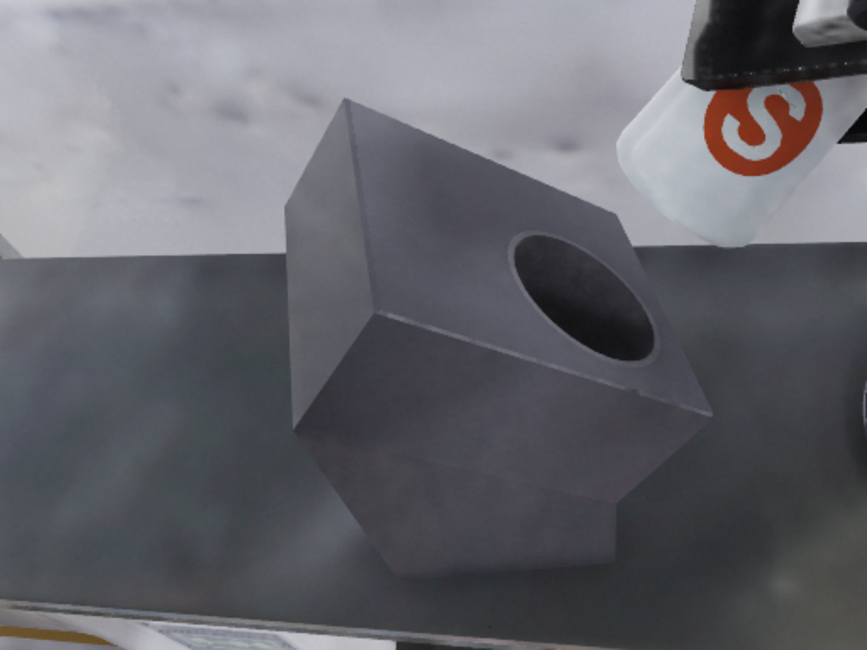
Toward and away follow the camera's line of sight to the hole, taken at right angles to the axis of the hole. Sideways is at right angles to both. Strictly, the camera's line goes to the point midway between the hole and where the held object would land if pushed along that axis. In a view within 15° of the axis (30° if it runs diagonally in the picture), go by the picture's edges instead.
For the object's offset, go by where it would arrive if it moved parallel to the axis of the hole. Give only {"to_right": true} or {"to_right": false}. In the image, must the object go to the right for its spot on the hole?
{"to_right": false}

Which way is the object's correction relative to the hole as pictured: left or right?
Left

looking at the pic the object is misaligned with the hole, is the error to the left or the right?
to the right

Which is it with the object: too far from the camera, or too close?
Too far from the camera, 1.6 mm.

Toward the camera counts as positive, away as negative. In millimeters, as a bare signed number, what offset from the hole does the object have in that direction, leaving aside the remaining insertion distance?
-1.6
